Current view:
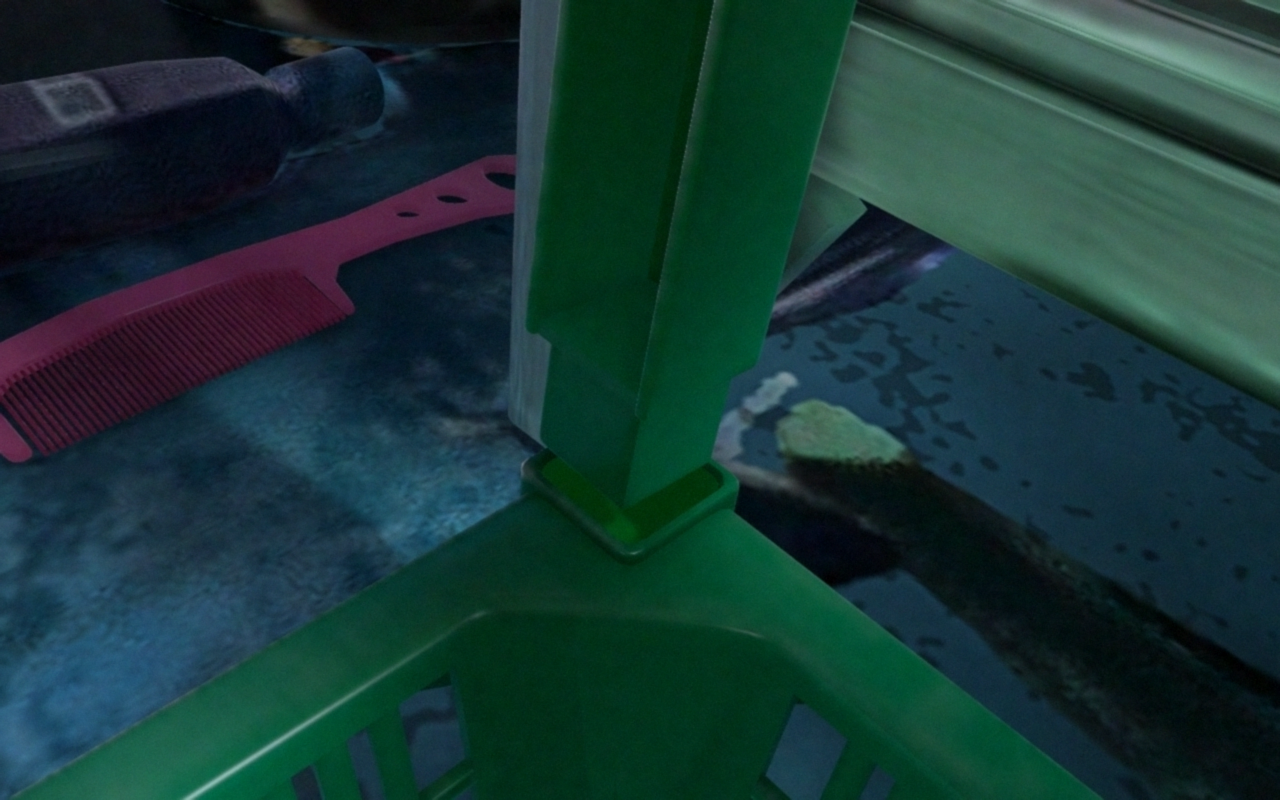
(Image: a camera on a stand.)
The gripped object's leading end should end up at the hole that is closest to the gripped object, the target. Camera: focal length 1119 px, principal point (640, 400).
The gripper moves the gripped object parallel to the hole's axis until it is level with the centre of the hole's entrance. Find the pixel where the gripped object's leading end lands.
(623, 461)
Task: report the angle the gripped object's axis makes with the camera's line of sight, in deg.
49°
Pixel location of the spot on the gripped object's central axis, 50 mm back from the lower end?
(693, 89)
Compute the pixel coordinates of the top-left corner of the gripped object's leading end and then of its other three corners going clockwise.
(533, 441), (626, 396), (714, 464), (621, 517)
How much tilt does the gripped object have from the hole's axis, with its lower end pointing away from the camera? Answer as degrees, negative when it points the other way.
-2
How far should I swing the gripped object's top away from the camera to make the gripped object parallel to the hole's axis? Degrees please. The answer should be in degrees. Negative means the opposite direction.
-2
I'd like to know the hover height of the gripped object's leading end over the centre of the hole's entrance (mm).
1 mm
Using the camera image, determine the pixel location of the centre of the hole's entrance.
(631, 472)
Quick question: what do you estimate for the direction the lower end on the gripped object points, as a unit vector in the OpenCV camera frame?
[-0.15, 0.77, 0.61]
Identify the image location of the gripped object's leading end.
(624, 453)
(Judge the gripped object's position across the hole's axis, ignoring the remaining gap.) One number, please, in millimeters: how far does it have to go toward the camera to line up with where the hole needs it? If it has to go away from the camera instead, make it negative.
+2 mm
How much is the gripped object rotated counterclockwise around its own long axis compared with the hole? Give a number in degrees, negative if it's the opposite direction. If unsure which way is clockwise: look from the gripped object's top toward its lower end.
-1
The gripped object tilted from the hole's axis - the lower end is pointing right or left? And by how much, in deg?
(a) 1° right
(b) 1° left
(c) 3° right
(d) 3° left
d
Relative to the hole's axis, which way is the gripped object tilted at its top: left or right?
Right
